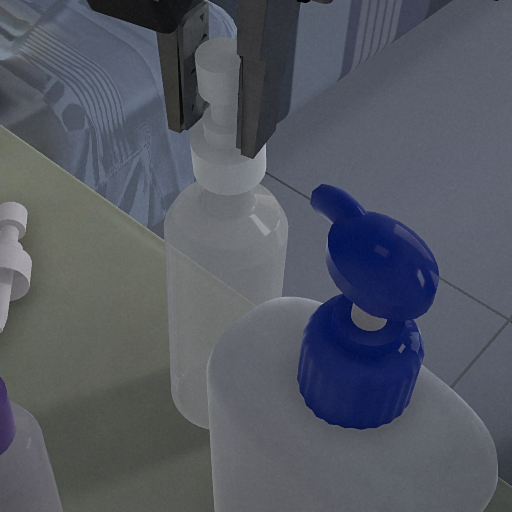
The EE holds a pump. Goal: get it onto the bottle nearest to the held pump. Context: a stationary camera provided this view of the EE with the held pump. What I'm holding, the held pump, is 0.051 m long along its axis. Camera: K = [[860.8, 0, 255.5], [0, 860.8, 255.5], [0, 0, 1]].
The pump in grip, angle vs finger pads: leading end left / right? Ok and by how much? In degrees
left, 1°
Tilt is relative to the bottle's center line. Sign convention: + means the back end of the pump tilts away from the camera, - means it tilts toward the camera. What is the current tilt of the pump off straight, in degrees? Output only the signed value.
-6
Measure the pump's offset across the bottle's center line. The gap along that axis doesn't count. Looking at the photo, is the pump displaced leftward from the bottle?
No
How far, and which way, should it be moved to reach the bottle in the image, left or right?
0.6 mm left
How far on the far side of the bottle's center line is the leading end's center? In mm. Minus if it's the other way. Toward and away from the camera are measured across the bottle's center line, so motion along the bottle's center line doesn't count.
+0.3
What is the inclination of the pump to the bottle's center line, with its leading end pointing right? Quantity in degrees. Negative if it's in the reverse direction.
+3
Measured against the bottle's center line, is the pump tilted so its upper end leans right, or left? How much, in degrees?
left, 3°
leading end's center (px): (229,167)
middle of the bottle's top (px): (227,199)
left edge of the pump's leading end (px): (193,167)
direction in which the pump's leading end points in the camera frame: [0.00, 0.60, 0.80]
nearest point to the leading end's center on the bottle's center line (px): (228,168)
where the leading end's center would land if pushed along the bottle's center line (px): (228,199)
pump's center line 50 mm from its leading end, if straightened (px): (233,41)
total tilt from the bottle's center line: 7°
